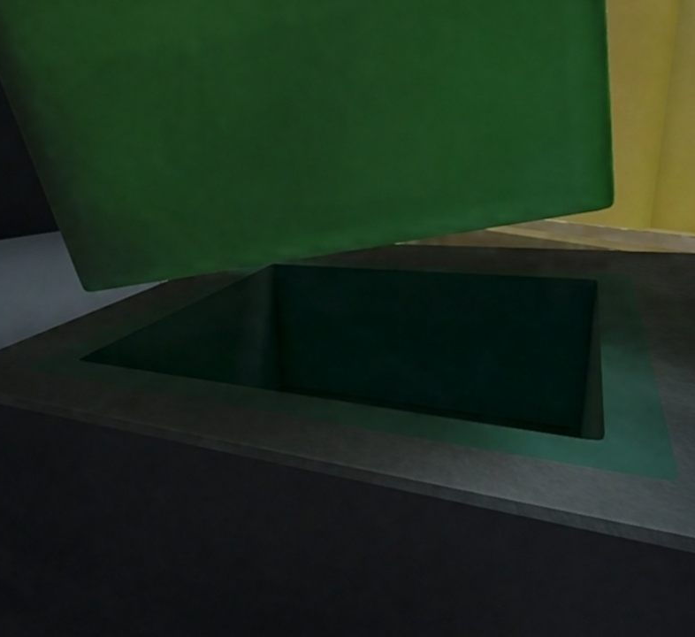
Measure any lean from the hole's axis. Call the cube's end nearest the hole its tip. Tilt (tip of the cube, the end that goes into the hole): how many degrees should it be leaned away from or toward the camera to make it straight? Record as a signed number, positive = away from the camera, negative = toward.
-5°
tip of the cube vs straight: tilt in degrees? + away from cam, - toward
+5°
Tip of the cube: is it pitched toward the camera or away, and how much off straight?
Away, 5°
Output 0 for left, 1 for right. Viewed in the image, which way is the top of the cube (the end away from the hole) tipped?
0
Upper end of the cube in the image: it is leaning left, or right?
left
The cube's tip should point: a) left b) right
a
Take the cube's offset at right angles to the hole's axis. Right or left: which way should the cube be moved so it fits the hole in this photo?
right
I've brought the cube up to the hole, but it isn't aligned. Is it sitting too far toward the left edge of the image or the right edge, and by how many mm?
The left edge, 2.2 mm
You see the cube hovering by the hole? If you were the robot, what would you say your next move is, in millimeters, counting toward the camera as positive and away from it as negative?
+5.4 mm
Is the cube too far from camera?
Yes
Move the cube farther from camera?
No
